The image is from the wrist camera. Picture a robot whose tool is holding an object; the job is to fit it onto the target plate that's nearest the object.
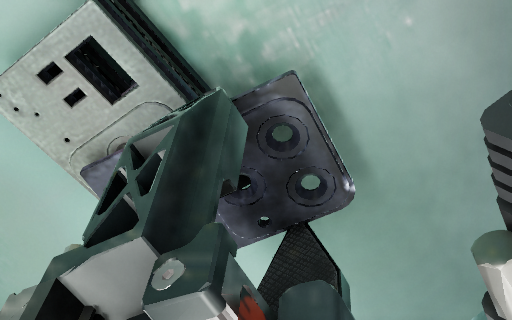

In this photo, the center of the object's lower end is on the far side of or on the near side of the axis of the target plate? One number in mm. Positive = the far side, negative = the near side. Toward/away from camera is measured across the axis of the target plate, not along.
-7.8

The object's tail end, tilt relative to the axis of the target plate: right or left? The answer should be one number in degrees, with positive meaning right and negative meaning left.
1

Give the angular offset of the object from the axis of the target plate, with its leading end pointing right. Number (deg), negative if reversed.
-1

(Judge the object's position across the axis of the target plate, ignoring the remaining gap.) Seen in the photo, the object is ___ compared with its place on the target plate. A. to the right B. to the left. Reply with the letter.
A

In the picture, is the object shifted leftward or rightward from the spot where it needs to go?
It's shifted rightward.

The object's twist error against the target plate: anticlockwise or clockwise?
The twist error is clockwise.

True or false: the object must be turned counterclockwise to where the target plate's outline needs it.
True

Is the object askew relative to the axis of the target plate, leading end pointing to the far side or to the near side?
Far side

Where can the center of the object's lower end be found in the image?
x=222, y=183

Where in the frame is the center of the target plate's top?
x=149, y=175

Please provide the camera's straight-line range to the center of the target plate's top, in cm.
18.7 cm

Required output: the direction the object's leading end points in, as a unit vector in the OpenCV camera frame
[0.02, -0.55, 0.84]

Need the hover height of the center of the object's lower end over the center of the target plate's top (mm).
4.3 mm

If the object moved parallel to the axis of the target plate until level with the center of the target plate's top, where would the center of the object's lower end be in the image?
x=223, y=175
